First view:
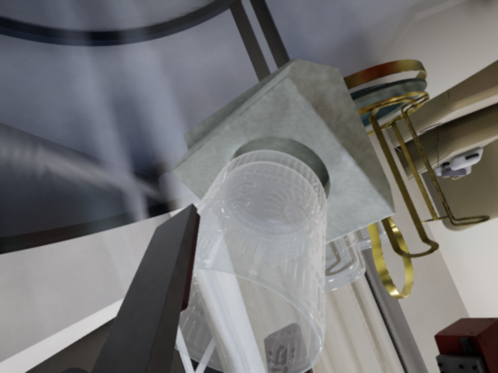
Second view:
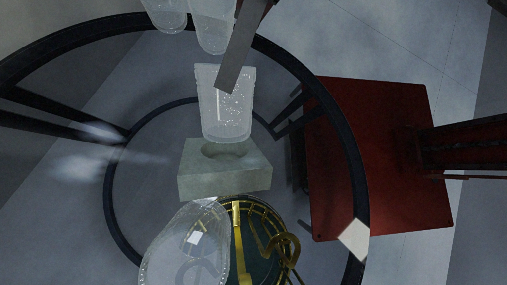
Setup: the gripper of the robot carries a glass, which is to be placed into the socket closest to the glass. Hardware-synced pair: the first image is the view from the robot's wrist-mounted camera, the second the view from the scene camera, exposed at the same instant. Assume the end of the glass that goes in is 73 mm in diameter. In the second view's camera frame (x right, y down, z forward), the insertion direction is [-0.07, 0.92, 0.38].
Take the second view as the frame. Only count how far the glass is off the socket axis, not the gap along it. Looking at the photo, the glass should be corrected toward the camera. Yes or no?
Yes
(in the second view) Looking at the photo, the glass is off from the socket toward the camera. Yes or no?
No
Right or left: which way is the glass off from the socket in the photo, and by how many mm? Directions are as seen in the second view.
Right, 2.4 mm
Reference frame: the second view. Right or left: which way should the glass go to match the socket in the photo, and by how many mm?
Left, 2.4 mm
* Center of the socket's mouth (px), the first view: (276, 183)
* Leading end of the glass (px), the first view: (270, 195)
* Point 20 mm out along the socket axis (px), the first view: (271, 200)
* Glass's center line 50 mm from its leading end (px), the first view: (252, 250)
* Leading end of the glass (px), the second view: (226, 135)
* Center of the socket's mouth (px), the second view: (225, 148)
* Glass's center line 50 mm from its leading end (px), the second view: (226, 101)
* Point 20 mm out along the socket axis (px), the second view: (225, 136)
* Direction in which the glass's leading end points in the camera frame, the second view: [-0.06, 0.92, 0.39]
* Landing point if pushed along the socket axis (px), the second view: (226, 147)
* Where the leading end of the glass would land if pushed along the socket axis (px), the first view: (276, 178)
